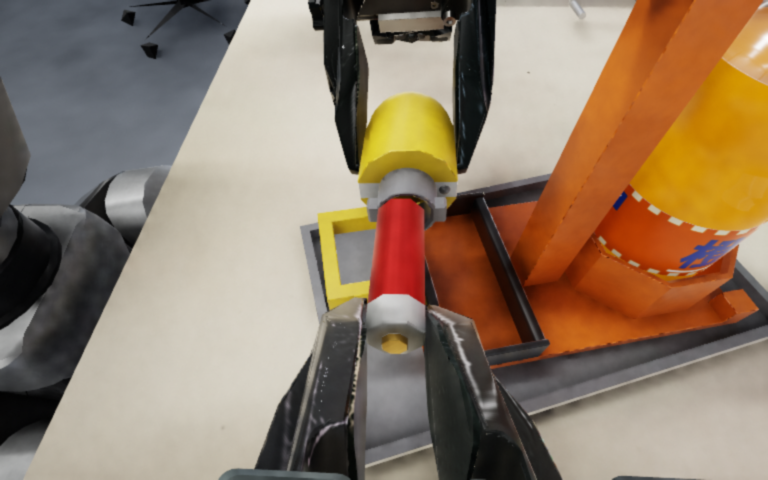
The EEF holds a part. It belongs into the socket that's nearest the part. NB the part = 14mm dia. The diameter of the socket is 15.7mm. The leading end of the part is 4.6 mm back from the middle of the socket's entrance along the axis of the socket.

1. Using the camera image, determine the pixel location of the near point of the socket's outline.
(407, 196)
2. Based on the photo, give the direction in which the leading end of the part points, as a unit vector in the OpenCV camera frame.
[0.06, -0.71, 0.70]
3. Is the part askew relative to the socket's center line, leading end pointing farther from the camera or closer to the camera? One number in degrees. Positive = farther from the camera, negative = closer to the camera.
4.7
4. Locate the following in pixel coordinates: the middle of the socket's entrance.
(406, 215)
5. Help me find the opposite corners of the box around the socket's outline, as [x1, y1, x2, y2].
[381, 197, 431, 231]
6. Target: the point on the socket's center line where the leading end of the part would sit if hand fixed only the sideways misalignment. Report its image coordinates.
(406, 225)
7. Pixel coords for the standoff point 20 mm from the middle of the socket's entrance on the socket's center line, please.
(404, 264)
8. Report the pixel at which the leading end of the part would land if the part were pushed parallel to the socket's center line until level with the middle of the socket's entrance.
(401, 204)
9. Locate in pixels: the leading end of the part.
(401, 214)
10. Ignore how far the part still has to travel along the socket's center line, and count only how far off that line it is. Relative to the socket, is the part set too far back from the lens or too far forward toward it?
Too far forward toward the lens, 5.0 mm.
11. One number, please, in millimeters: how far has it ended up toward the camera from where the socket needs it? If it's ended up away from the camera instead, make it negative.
+5.0 mm
